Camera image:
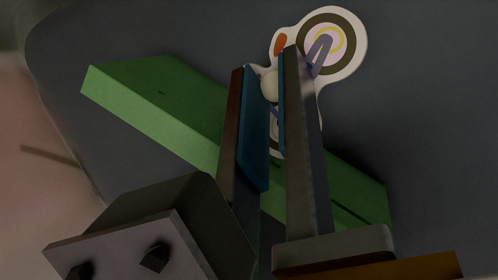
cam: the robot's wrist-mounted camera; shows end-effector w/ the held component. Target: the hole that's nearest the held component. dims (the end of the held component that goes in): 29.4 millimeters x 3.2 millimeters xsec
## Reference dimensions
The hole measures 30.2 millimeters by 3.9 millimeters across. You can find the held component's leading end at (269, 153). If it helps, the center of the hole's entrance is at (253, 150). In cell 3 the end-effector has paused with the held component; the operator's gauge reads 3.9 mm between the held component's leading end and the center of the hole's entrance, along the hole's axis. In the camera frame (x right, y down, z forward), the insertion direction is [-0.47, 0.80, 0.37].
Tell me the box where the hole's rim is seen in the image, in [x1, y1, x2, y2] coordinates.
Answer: [225, 132, 280, 169]
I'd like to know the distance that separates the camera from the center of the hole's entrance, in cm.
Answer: 18.0 cm
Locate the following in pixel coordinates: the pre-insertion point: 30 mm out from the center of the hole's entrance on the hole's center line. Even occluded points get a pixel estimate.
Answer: (284, 97)
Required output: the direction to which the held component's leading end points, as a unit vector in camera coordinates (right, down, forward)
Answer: [-0.48, 0.82, 0.32]
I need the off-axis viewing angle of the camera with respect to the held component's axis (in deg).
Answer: 71 degrees
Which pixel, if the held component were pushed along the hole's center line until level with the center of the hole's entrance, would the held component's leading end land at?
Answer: (265, 159)
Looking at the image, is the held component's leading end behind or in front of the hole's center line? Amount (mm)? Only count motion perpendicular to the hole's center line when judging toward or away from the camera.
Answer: In front, 2 mm
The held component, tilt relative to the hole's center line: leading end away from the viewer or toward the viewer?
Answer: Toward
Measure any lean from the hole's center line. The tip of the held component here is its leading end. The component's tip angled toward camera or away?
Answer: toward
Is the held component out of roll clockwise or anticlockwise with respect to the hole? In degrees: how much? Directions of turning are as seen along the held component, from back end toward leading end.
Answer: Clockwise, 8 degrees
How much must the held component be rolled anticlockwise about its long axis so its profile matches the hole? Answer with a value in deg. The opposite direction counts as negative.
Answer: 8
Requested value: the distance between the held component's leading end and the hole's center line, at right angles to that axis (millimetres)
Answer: 7 mm
